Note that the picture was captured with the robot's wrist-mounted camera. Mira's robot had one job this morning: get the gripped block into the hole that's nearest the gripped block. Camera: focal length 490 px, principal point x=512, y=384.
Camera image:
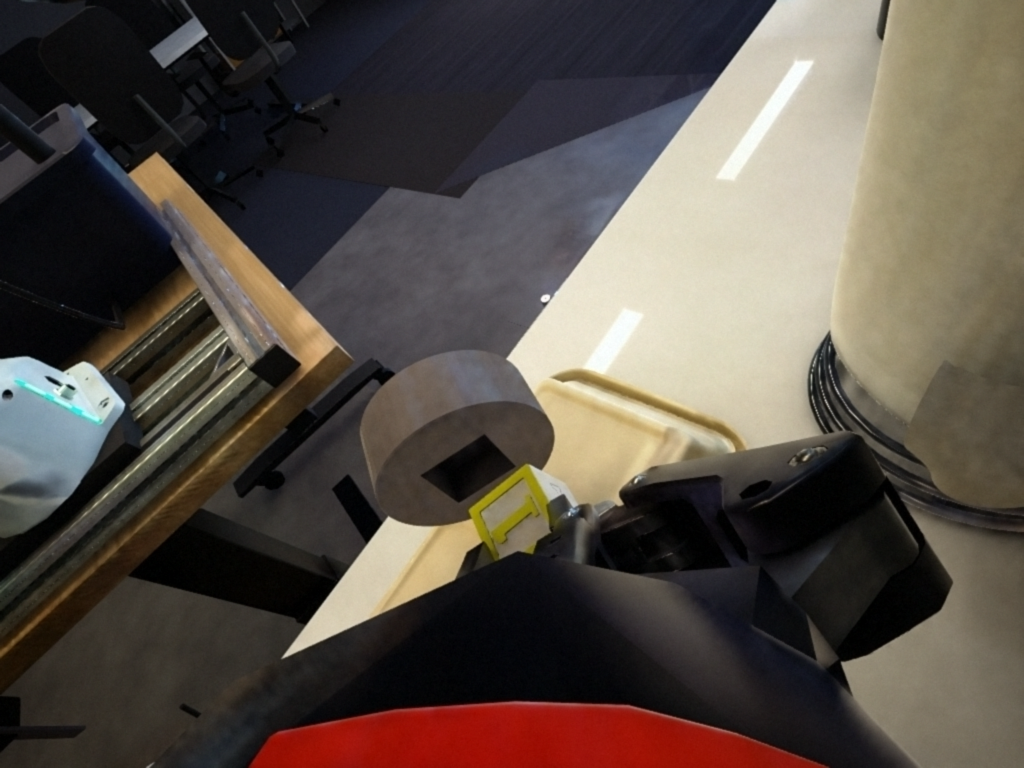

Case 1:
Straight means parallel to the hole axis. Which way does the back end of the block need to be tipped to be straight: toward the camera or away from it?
The back end needs to be tipped toward the camera.
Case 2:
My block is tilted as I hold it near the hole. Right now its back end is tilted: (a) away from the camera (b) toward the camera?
a
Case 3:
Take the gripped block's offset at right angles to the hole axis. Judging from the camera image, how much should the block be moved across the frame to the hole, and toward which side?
13.6 mm toward the left
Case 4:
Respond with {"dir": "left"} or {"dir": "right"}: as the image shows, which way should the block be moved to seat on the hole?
{"dir": "left"}
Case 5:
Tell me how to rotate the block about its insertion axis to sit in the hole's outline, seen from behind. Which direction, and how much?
Clockwise, 11 degrees
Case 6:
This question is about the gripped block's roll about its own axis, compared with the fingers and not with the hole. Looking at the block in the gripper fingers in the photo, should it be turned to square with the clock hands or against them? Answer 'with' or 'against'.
with
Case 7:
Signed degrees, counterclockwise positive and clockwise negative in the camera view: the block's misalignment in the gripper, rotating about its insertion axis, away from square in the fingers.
14°
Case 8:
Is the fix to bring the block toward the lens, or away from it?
Away from the lens, 9.2 mm.
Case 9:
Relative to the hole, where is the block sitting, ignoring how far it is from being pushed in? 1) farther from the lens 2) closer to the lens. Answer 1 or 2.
2
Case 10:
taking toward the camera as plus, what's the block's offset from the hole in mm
+9.2 mm
